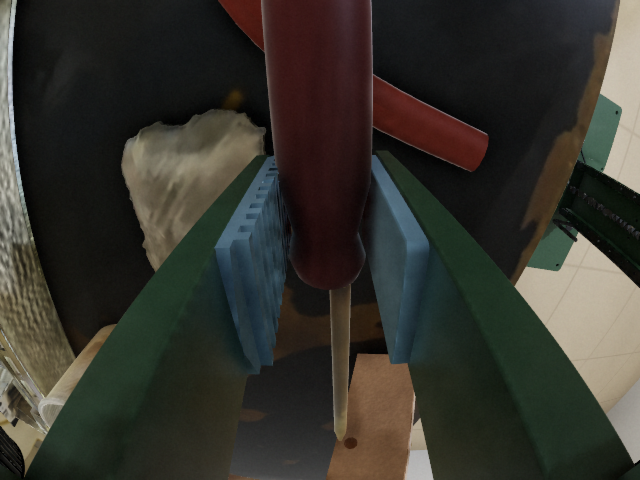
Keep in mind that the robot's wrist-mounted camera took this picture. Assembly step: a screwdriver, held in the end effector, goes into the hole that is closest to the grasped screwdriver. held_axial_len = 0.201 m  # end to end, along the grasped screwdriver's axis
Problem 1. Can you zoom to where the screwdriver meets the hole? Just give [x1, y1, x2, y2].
[290, 380, 390, 480]
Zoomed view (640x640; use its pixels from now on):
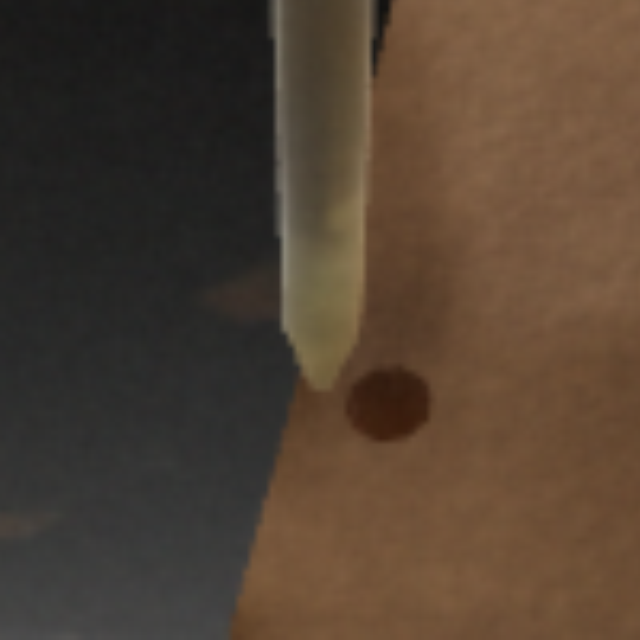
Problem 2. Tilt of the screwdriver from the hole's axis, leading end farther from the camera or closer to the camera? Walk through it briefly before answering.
If it were straight, the screwdriver would be seen about 27° from end-on
It's seen about 22° from end-on
Its rear end leans 27 - 22 = 5° closer to the camera, so its leading end points farther from the camera
Answer: Farther
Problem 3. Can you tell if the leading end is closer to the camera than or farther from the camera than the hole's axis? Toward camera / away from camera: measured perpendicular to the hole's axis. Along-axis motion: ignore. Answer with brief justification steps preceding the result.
Leading end at (321, 380), hole at (389, 403)
Gap along the axis ≈ 5.4 mm
Pushed straight in, it lands at (331, 406)
Its miss has a component of 15.3 px farther from the camera
Scale that way ≈ 10.05 px/mm
Offset = 15.3 / 10.05 = 1.5 mm
Answer: Farther
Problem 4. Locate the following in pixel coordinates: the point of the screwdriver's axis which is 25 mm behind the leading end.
(319, 256)
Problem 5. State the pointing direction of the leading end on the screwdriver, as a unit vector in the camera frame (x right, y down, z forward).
[0.05, 0.84, 0.54]
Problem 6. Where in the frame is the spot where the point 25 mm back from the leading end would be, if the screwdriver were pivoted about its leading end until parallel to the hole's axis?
(270, 242)
